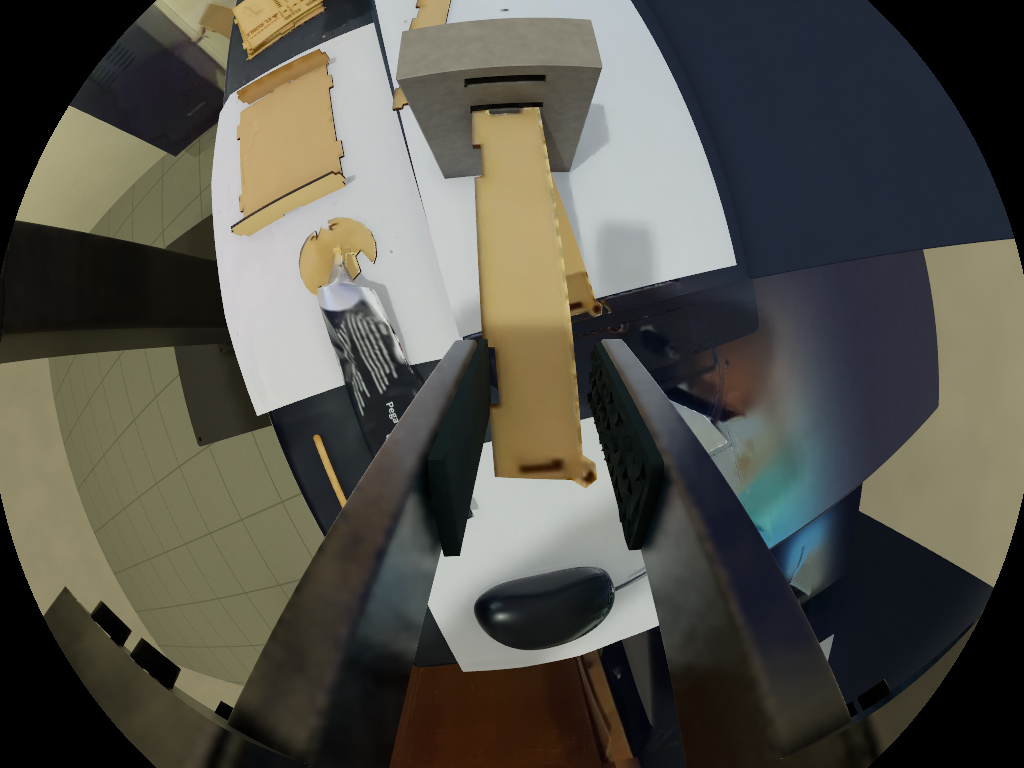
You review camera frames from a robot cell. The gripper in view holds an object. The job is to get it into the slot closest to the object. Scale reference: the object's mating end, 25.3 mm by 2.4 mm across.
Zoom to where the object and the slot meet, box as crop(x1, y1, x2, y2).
crop(310, 0, 610, 300)
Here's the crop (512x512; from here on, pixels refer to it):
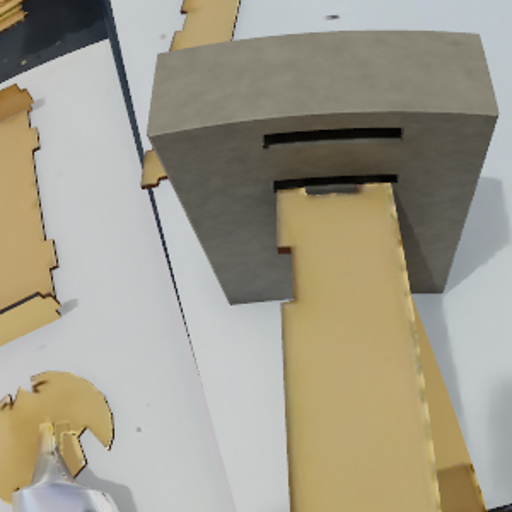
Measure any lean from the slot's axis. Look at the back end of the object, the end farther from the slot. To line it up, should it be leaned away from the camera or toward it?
Away
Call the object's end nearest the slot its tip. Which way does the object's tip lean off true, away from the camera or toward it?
Away
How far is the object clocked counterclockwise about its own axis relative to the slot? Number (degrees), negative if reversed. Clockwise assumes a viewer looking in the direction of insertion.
+0.2
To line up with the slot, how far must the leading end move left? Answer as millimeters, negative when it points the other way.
-0.3
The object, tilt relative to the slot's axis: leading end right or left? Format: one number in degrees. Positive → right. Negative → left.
-1.2
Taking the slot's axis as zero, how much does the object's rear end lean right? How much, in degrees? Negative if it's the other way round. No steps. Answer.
+1.2
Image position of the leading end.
[334, 188]
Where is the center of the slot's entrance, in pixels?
[335, 182]
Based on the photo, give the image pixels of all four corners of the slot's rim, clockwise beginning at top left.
[270, 181], [399, 174], [398, 186], [273, 193]
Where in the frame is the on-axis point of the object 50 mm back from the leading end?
[349, 365]
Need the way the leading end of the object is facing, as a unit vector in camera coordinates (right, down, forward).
[-0.07, -0.99, 0.09]
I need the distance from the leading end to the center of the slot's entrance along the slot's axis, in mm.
1.5 mm
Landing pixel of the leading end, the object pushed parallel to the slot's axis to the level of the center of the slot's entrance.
[333, 183]
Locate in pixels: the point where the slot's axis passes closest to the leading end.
[335, 187]
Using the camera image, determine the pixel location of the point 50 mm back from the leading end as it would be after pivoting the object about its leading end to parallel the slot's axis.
[345, 388]
